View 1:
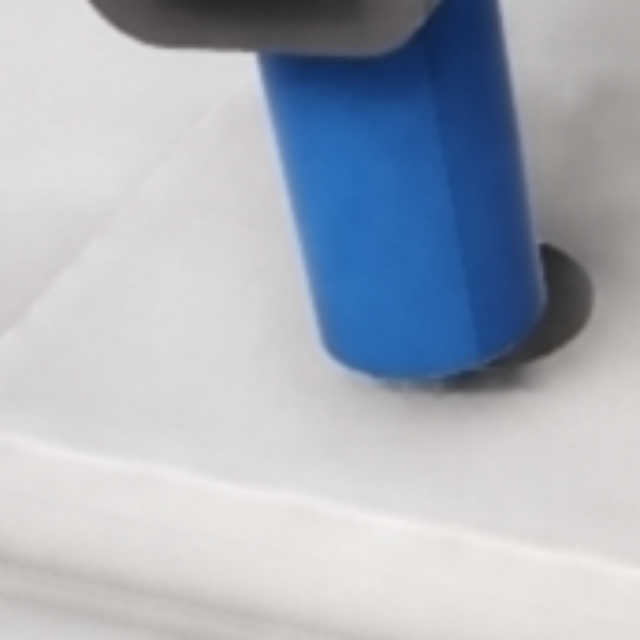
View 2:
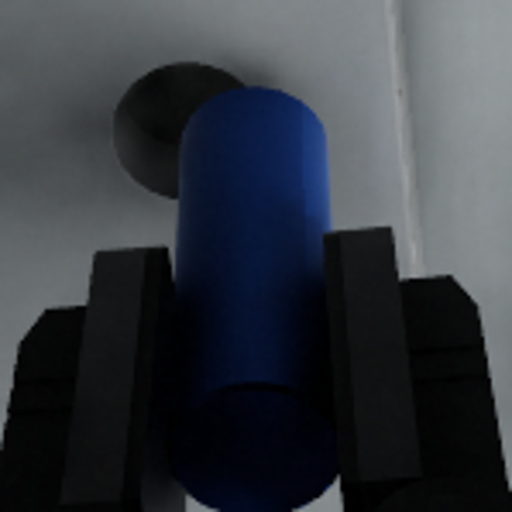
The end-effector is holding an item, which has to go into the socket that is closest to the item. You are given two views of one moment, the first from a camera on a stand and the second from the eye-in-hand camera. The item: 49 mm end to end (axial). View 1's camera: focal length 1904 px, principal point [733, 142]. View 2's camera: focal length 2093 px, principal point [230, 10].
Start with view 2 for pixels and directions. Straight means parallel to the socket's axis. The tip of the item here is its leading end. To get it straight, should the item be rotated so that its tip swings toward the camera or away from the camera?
Away from the camera
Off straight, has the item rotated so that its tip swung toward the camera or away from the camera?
Toward the camera
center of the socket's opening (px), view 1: [481, 297]
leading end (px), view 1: [434, 316]
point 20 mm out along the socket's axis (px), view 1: [473, 65]
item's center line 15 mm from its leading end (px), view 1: [398, 130]
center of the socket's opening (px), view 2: [188, 132]
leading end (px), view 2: [254, 146]
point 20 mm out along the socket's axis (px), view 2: [184, 217]
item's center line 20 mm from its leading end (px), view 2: [254, 256]
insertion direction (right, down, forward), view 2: [0.00, -0.38, 0.92]
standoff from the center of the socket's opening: 3.4 mm
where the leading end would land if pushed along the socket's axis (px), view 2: [253, 133]
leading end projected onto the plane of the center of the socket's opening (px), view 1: [435, 353]
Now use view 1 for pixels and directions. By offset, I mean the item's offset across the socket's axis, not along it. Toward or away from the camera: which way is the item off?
Toward the camera
